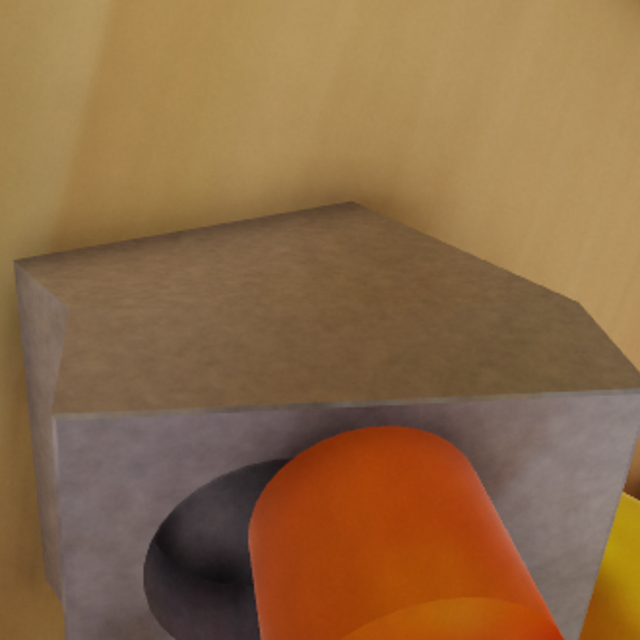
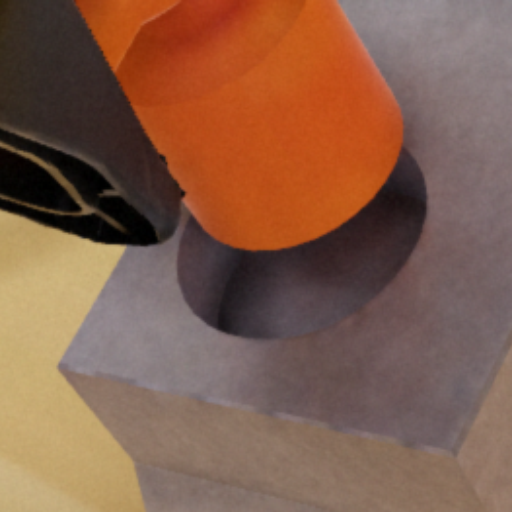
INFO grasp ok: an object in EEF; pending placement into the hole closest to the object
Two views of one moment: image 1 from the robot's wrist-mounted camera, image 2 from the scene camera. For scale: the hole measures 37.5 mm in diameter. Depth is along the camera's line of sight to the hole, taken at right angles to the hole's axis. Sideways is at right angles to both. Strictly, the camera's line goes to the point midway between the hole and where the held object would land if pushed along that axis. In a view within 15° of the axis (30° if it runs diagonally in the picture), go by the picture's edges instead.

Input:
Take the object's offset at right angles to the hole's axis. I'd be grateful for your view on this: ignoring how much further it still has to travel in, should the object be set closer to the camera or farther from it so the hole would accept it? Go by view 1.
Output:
farther
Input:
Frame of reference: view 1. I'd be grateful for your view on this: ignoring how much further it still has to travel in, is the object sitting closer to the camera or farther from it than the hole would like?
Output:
closer
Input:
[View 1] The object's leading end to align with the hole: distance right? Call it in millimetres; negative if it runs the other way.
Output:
-13
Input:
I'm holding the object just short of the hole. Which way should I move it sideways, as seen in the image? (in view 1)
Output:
Left.
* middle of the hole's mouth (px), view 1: (280, 565)
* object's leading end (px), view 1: (368, 522)
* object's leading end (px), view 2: (293, 157)
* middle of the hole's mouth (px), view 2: (299, 230)
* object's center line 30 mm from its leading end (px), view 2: (207, 11)
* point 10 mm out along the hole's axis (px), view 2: (271, 184)
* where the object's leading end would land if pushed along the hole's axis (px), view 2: (294, 158)
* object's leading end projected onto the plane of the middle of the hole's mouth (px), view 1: (367, 520)
